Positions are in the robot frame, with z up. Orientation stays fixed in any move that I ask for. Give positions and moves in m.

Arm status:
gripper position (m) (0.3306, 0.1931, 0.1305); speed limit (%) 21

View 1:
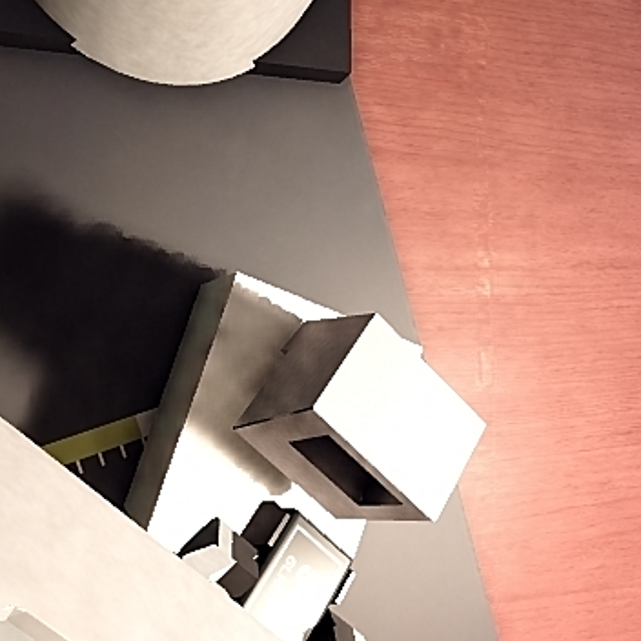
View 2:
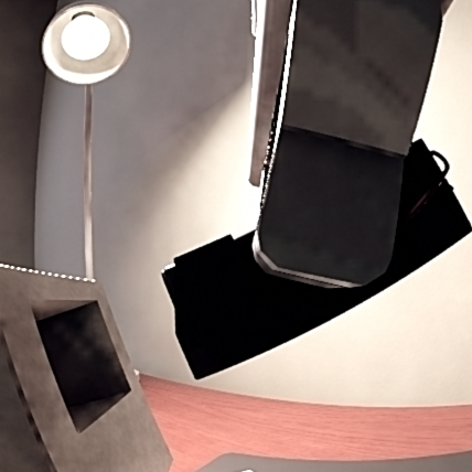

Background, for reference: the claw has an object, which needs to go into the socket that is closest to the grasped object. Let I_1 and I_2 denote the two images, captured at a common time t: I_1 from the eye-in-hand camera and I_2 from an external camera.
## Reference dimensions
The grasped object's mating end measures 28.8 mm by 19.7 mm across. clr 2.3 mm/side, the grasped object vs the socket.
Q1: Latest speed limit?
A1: 21%

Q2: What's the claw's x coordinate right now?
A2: 0.3306 m
